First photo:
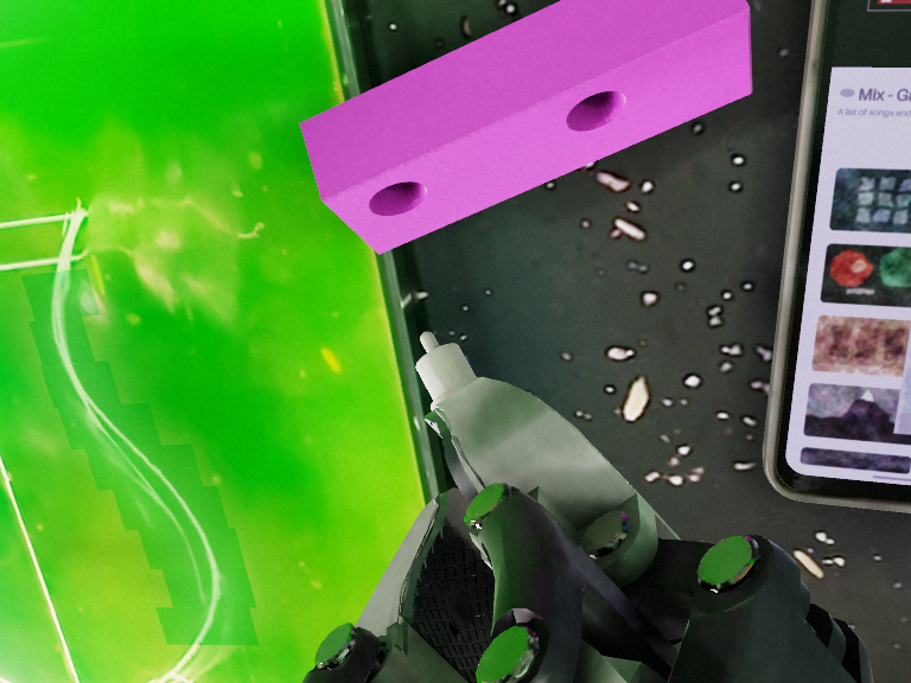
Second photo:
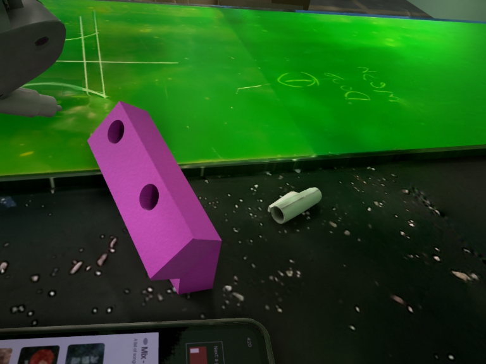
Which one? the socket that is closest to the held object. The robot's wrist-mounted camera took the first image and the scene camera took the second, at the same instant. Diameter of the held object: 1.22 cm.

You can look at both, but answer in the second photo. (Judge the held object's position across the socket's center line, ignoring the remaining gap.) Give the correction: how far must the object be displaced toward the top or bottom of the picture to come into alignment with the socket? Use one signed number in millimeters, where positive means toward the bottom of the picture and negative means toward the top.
+3 mm
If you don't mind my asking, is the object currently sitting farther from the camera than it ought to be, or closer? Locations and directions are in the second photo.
farther
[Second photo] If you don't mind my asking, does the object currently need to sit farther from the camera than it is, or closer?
closer
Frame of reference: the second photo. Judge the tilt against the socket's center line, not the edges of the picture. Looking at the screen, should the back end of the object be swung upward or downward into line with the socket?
upward
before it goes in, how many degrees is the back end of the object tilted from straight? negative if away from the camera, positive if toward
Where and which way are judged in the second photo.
+7.4°
